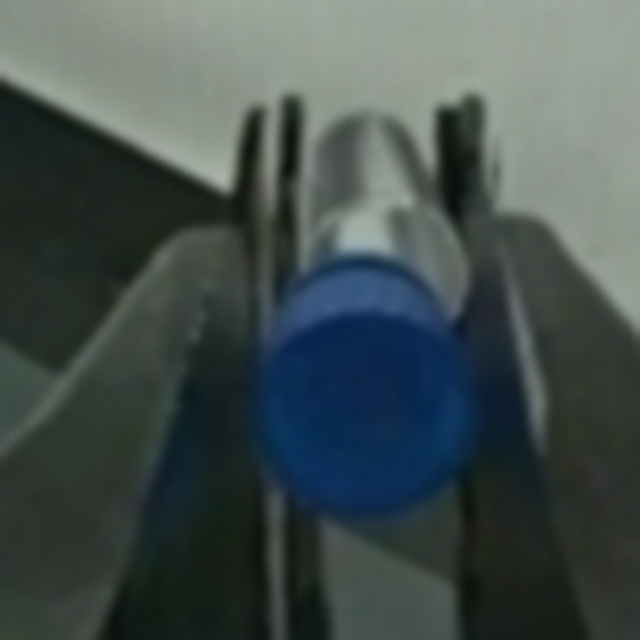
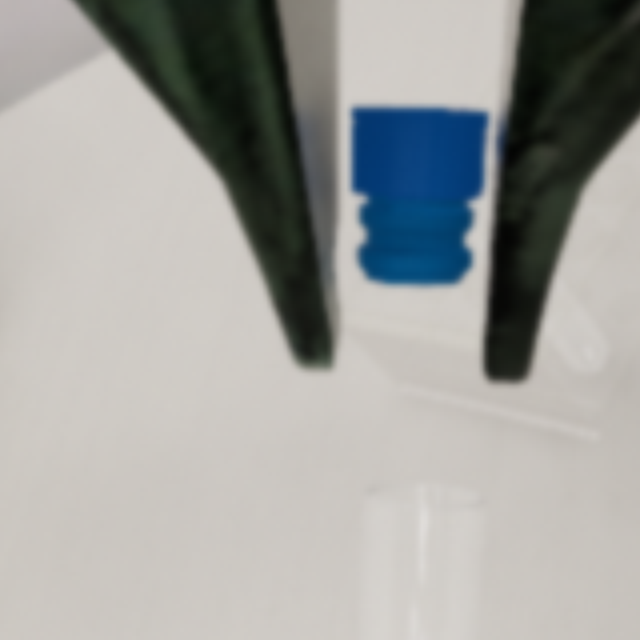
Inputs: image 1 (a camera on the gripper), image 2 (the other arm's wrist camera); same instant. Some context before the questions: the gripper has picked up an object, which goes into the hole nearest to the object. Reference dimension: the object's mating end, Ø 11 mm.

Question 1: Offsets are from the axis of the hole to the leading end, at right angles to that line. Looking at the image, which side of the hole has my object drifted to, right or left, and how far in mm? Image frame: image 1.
Left, 2.1 mm

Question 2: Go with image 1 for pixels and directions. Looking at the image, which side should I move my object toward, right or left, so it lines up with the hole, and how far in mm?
Right, 2.1 mm

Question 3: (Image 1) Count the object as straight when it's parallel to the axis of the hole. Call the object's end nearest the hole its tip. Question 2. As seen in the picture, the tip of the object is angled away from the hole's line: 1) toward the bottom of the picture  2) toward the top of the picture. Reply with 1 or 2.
2

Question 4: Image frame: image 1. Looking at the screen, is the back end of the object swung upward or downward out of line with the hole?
downward

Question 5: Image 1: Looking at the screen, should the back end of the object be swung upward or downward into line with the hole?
upward
